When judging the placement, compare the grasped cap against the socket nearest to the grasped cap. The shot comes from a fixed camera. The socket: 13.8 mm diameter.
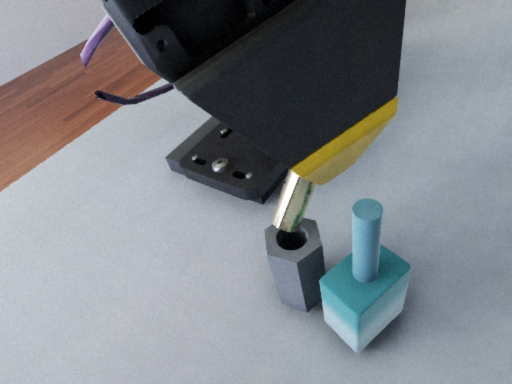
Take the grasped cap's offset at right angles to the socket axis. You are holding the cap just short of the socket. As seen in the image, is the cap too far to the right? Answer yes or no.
No
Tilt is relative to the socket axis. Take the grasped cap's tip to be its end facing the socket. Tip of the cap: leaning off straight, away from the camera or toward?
Toward
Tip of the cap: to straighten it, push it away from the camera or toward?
Away
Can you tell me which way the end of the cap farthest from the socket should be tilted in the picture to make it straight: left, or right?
Left
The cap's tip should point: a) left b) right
b
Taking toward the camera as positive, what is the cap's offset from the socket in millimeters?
-3 mm
